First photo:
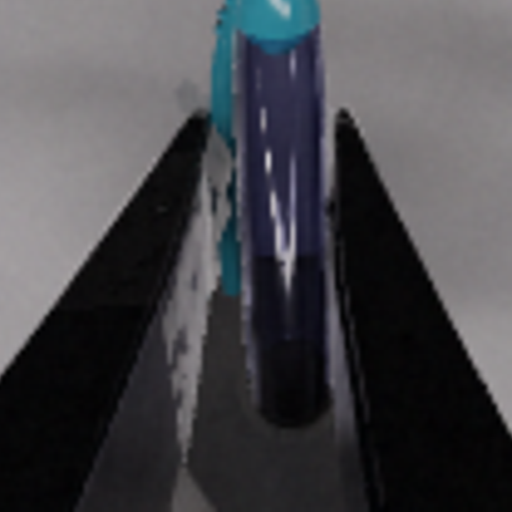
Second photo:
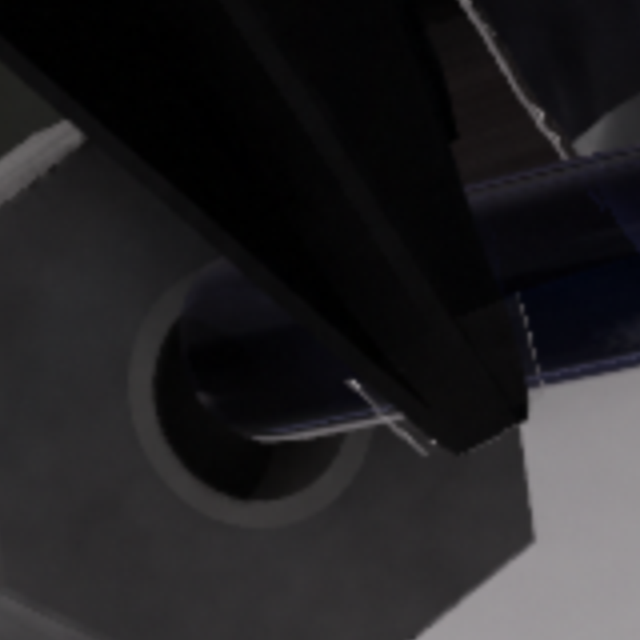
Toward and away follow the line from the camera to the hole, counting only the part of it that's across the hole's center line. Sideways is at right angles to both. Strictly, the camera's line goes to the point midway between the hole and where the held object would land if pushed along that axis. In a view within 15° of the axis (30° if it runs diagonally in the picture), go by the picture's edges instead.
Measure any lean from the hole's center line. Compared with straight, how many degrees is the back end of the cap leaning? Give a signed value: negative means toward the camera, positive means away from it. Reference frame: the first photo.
+4°
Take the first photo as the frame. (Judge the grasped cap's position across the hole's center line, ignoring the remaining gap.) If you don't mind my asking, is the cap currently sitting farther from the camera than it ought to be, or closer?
closer
